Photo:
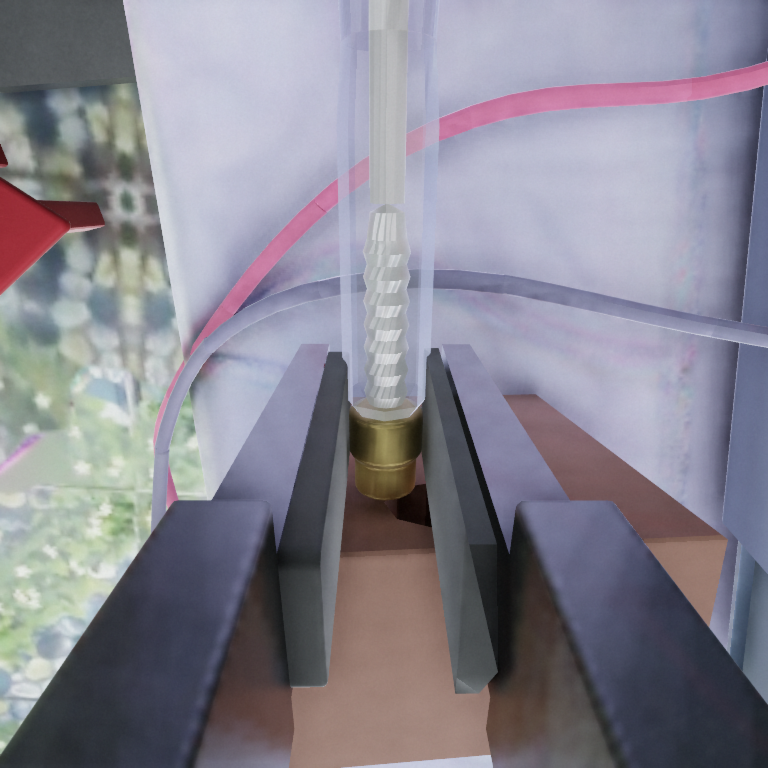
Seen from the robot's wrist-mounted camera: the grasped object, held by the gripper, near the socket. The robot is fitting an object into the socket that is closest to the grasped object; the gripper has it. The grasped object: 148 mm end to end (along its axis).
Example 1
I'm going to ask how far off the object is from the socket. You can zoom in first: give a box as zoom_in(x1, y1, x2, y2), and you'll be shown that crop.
zoom_in(220, 180, 610, 570)
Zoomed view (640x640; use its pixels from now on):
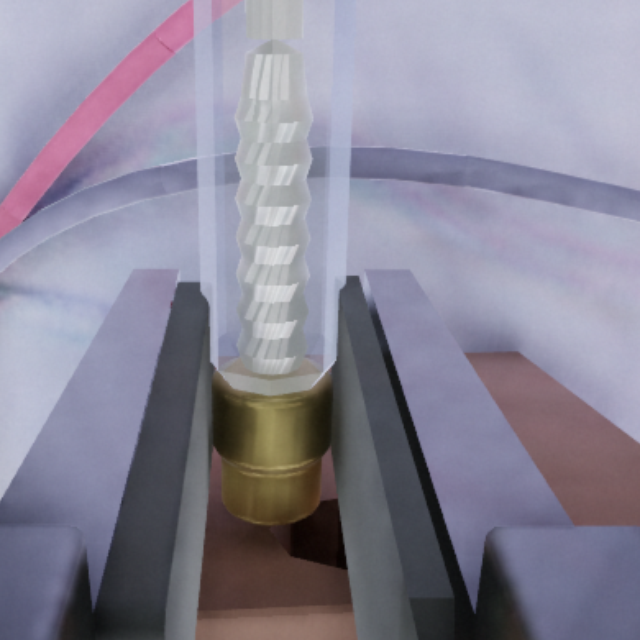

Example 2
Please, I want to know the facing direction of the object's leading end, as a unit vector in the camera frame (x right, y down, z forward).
[0.00, 0.93, 0.36]

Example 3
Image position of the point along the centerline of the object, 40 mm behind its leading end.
[273, 54]

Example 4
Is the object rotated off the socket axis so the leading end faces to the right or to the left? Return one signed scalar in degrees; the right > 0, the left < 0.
0

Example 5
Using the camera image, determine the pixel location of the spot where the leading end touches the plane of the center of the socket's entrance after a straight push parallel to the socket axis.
[270, 527]

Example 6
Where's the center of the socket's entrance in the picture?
[342, 531]

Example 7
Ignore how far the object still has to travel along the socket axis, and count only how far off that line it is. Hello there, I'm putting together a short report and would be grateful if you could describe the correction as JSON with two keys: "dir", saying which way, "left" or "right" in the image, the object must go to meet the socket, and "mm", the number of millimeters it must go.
{"dir": "right", "mm": 6.7}

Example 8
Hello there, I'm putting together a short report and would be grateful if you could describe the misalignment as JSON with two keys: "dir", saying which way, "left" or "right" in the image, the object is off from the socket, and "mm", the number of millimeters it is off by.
{"dir": "left", "mm": 6.7}

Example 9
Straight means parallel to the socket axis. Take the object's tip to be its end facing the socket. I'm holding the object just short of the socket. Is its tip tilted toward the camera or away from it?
Away from the camera.

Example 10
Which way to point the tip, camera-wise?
Toward the camera.

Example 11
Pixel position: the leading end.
[271, 505]

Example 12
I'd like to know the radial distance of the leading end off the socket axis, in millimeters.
6.7 mm
